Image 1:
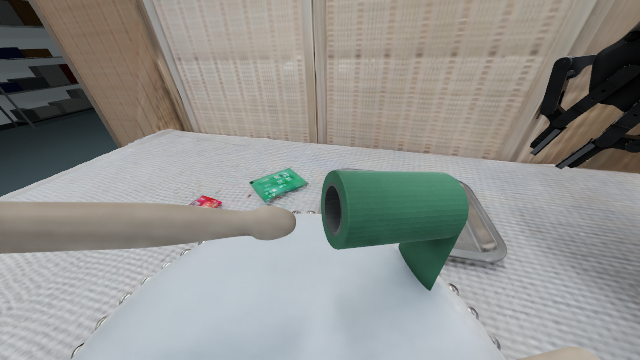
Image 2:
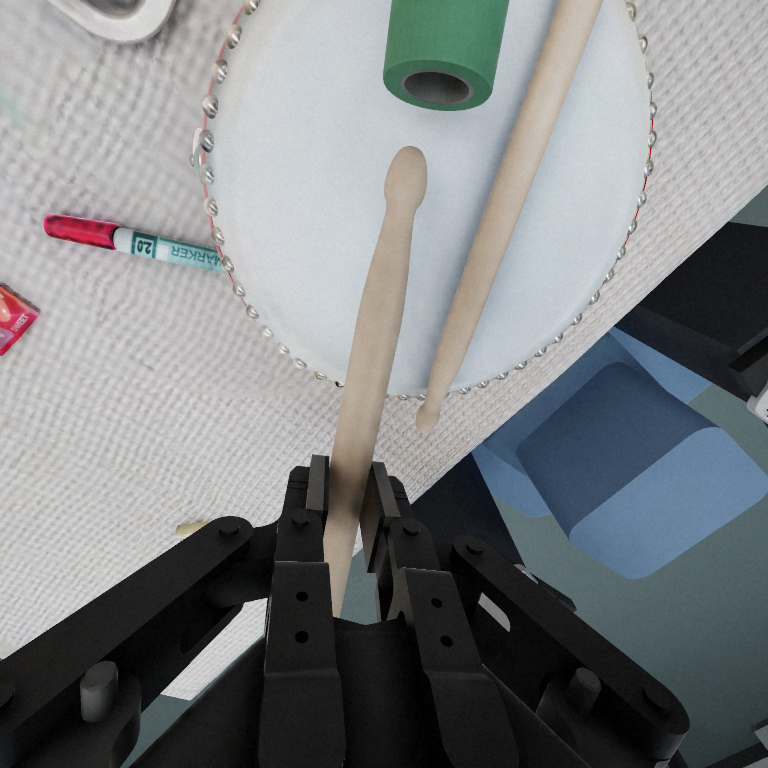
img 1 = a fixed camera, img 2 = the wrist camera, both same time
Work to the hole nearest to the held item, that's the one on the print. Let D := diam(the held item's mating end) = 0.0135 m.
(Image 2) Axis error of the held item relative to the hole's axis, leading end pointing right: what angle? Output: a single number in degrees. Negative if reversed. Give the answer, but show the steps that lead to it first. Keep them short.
Leading end at (412, 147)
50 mm back along its center line: (381, 309)
If it were straight, that would be at (389, 310)
The difference has a component of 7.6 px left
At about 2.93 px/mm, that's 7.6 / 2.93 = 2.6 mm
Its rear end leans asin(2.6 / 50) = 3° that way, so its leading end points right
Answer: 3
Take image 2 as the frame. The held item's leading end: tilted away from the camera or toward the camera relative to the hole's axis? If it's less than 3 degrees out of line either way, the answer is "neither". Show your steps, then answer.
If it were straight, the held item would be seen about 75° from end-on
It's seen about 74° from end-on
Its rear end leans 75 - 74 = 1° toward the camera, so its leading end points away from the camera
Answer: neither
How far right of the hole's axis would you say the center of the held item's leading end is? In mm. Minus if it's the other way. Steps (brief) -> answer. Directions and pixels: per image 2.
Leading end at (412, 147), hole at (436, 88)
Gap along the axis ≈ 13.1 mm
Pushed straight in, it lands at (420, 98)
Its miss has a component of 14.9 px left
Scale that way ≈ 3.46 px/mm
Offset = 14.9 / 3.46 = 4.3 mm
Answer: -4.3
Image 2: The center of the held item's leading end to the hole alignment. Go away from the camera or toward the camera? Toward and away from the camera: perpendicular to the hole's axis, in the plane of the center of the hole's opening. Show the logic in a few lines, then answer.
Image 2: leading end at (412, 147), hole at (436, 88)
Image 1: leading end at (295, 222), hole at (331, 208)
Let g be the gap along the axis, d the offset away from image 2's camera, and s the offset to the right in image 2
s ≈ -4.3 mm
In image 2 it looks 15.1 mm out along the axis: 0.93 g + 0.36 d + 0.01 s = 15.1
In image 1 it looks 4.8 mm across the axis (down is positive): 0.86 d + 0.52 s = 4.8
Solving: g = 13.1 mm, d = 8.2 mm
Answer: Toward
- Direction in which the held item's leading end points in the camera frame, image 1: [0.97, 0.03, 0.24]
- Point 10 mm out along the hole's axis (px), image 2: (430, 129)
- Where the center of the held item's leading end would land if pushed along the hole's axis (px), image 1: (326, 220)
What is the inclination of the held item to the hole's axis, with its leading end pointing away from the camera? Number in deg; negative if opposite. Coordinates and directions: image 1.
-2
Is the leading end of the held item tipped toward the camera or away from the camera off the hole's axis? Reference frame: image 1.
Toward
